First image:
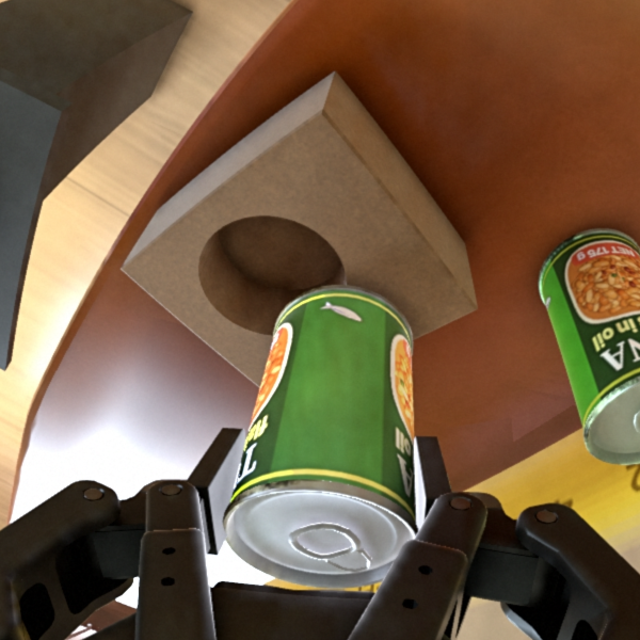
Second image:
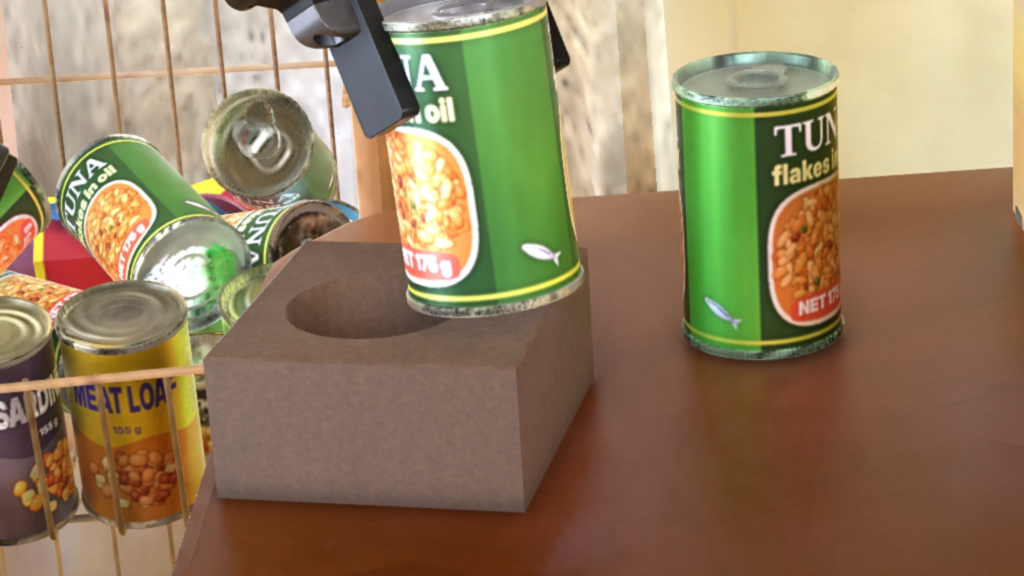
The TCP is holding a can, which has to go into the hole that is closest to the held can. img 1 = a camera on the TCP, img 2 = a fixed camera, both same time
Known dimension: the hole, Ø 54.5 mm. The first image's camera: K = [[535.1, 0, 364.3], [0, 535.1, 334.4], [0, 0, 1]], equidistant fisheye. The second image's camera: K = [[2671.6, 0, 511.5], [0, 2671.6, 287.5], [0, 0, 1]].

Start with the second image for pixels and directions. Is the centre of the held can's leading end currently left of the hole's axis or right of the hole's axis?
Right

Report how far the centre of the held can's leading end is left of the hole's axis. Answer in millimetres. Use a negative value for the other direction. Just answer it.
-36.5

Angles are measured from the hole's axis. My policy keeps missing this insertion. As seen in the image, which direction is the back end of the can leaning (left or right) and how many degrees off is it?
Left, 4 degrees

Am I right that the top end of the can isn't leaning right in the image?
Yes

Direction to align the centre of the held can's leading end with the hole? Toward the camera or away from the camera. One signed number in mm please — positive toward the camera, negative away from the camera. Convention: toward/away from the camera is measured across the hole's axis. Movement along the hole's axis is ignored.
-5.2

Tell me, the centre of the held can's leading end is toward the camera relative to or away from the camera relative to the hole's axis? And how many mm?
5.2 mm toward

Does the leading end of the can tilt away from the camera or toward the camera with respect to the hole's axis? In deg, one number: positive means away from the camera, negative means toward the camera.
-4
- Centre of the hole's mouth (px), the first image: (271, 280)
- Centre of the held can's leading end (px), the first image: (342, 343)
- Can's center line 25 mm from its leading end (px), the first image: (337, 387)
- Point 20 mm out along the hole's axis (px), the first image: (261, 317)
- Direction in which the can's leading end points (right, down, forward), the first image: [0.04, -0.61, 0.79]
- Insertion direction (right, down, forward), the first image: [0.03, -0.68, 0.73]
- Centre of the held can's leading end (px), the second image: (496, 289)
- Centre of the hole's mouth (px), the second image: (375, 304)
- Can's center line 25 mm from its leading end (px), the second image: (484, 209)
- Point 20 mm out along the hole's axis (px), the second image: (370, 242)
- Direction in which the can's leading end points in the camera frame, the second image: [0.13, 0.95, 0.28]
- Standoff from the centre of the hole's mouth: 4.0 mm
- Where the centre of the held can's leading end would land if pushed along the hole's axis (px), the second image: (496, 302)
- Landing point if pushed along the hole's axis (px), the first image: (343, 336)

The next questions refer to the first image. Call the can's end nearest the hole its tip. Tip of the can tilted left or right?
Right

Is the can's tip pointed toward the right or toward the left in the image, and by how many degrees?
Toward the right, 2°

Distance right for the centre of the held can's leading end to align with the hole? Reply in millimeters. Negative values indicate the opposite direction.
-30.3
